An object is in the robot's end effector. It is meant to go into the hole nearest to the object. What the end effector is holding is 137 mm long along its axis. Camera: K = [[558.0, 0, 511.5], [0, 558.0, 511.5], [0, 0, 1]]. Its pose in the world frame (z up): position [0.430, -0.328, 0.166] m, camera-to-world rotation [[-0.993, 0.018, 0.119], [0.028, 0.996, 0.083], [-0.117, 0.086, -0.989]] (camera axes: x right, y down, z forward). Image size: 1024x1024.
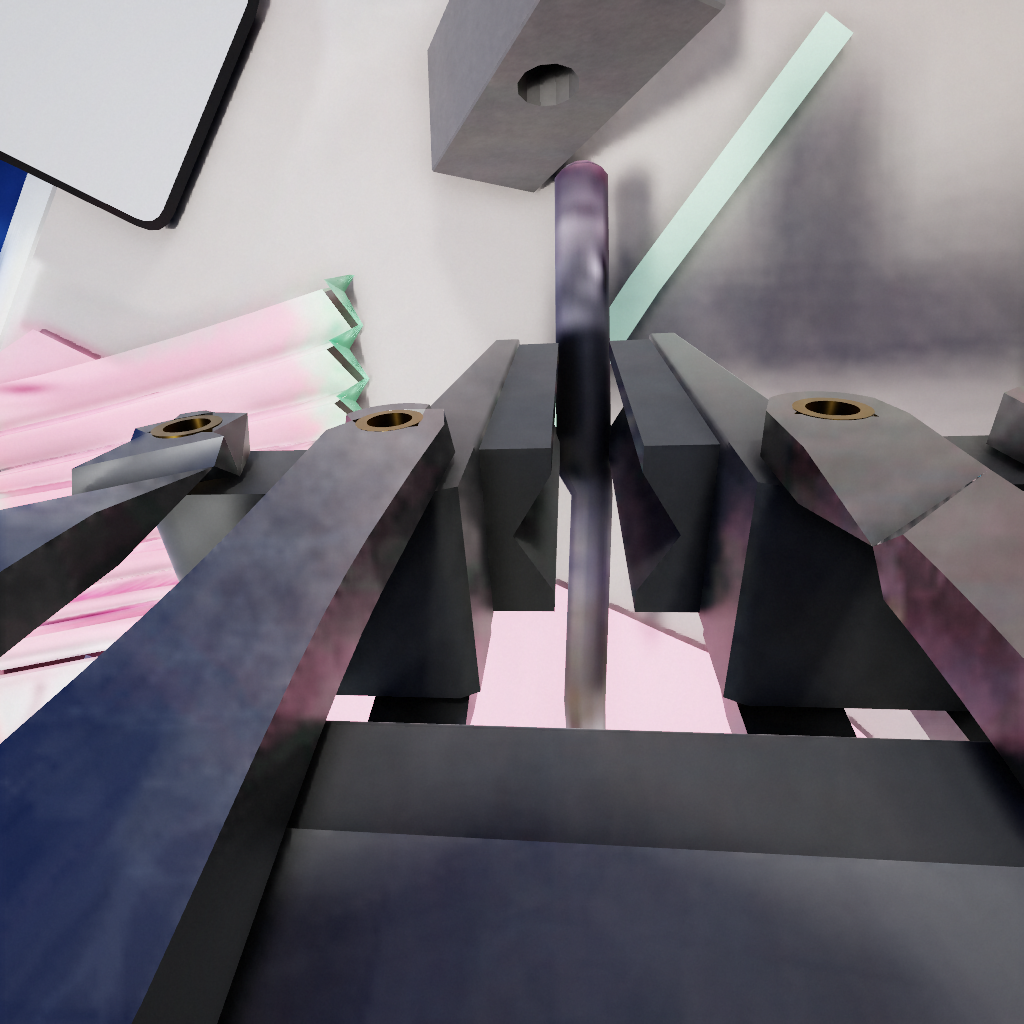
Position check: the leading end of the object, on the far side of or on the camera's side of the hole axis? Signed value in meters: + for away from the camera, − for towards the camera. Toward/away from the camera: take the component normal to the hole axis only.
-0.001

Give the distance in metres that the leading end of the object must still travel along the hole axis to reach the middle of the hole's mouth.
0.018 m

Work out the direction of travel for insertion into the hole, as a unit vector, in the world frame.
[0.00, -1.00, 0.00]

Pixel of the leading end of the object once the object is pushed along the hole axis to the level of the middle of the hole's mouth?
(579, 81)

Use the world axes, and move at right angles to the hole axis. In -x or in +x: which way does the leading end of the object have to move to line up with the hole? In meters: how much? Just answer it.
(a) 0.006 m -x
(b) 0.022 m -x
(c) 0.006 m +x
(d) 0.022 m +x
c

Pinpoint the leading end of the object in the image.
(581, 172)

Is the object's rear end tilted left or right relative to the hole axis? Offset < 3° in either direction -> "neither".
neither

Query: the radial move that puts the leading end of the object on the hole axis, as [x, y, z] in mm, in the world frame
[6.4, 0.0, -0.4]

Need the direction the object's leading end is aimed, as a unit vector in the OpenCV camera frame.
[0.00, -1.00, 0.04]

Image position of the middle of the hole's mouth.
(548, 86)

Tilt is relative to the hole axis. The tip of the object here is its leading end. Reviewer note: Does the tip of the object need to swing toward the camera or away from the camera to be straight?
The tip needs to swing 6.9° toward the camera.

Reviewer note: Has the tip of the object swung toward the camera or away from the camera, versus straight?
The tip has swung 6.9° away from the camera.
